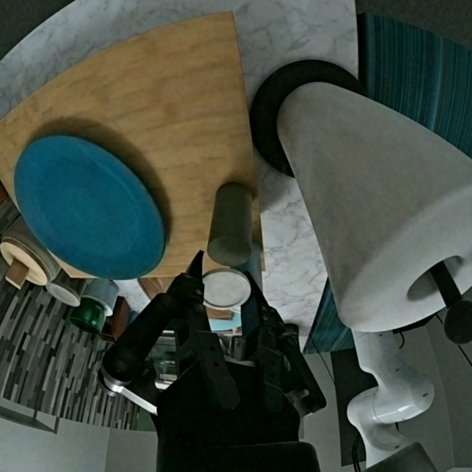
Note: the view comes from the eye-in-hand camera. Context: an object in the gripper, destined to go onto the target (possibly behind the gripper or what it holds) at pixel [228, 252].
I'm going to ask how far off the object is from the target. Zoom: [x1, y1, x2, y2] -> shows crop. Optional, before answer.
[160, 230, 270, 340]
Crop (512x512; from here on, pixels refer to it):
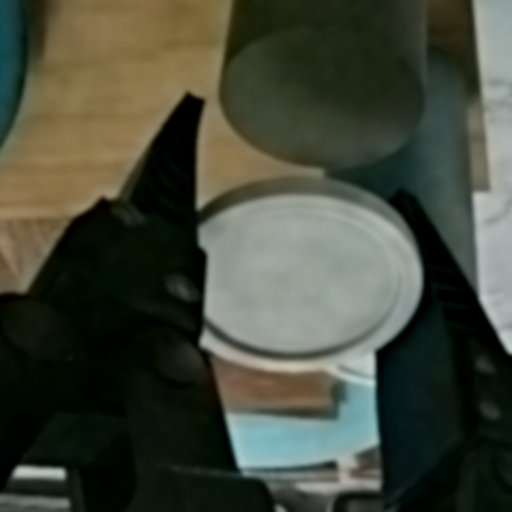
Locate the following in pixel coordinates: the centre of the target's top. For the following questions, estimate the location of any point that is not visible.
[320, 104]
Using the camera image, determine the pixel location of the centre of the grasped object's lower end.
[294, 269]
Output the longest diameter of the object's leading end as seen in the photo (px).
248 px
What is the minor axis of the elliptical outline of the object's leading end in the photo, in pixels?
177 px
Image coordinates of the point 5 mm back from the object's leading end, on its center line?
[295, 290]
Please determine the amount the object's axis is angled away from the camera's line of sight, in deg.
43.5°
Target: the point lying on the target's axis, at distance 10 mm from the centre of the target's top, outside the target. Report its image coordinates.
[318, 145]
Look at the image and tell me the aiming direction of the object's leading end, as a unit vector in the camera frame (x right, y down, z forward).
[-0.06, -0.51, 0.86]
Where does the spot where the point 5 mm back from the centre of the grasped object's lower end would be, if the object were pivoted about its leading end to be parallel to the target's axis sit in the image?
[292, 294]
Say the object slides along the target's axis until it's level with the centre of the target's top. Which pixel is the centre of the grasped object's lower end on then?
[305, 126]
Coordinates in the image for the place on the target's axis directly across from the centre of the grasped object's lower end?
[311, 249]
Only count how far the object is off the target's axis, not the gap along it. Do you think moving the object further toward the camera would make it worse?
No
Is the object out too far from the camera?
Yes
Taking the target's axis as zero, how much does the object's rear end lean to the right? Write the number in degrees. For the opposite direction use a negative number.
4.3
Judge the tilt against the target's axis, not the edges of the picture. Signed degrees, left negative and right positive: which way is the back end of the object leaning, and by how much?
+4.3°
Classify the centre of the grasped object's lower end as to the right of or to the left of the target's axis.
left
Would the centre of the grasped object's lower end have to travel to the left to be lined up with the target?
no
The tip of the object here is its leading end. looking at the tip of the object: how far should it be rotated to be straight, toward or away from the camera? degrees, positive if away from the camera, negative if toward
-13.3°
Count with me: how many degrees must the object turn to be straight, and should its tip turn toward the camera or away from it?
13.3 degrees, toward the camera.
